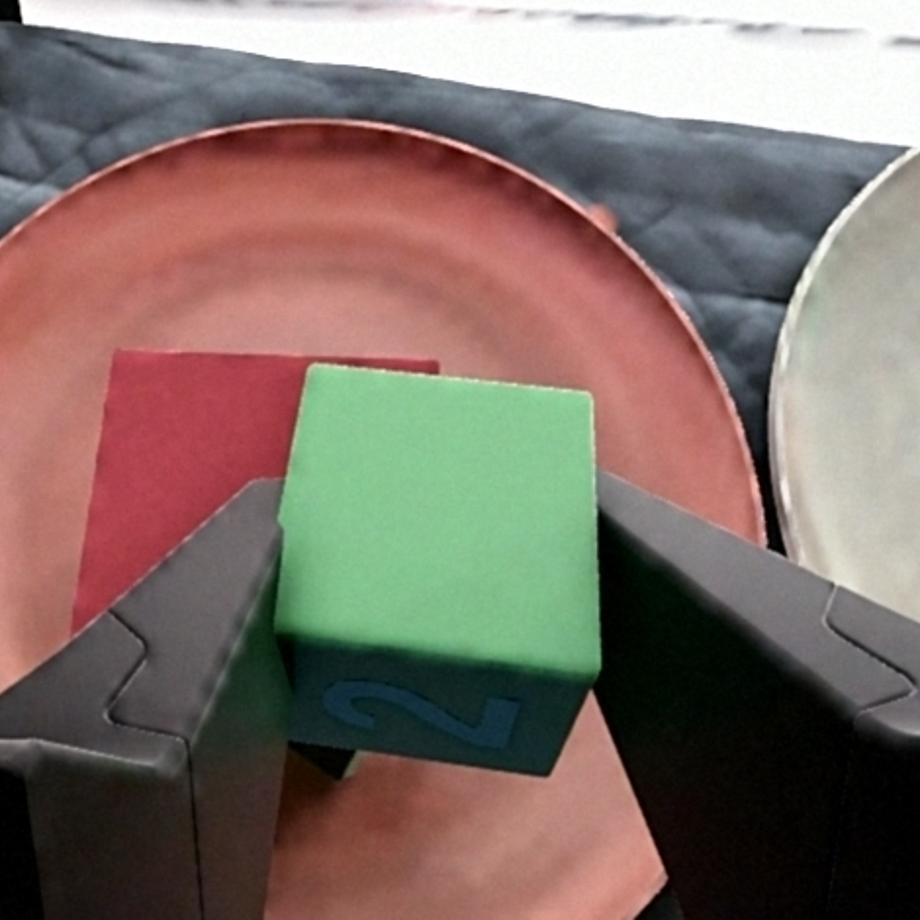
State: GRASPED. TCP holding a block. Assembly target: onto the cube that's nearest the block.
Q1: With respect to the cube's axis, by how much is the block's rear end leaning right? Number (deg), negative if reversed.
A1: +3
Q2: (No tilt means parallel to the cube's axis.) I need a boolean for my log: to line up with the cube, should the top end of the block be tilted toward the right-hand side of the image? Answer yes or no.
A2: no
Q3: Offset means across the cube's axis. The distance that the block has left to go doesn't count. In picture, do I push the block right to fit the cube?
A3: No
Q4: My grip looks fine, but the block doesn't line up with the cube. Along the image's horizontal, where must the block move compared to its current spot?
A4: To the left of it.
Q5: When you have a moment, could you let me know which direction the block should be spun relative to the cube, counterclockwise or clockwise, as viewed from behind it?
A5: Counterclockwise
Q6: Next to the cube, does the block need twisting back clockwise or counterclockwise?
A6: counterclockwise
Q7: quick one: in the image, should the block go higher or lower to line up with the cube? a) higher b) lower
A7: a
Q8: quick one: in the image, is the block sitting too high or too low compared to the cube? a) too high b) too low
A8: b
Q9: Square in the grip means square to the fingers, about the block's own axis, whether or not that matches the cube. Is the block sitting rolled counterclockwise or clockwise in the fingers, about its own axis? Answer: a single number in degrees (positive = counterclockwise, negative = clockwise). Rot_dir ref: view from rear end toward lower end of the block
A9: -10
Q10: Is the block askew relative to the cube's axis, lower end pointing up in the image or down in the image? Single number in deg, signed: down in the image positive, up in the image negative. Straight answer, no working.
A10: +18
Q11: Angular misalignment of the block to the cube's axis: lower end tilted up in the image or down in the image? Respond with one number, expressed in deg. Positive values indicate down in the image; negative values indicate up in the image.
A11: +18
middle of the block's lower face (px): (422, 628)
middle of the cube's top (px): (258, 518)
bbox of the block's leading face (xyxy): [275, 502, 551, 781]
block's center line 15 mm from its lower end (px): (430, 567)
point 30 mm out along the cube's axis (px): (222, 466)
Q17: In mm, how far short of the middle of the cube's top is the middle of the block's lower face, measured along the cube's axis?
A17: Hard to tell from nearly end-on: roughly 12 to 28 mm. A look from the side would help.
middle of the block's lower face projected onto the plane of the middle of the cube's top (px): (421, 644)
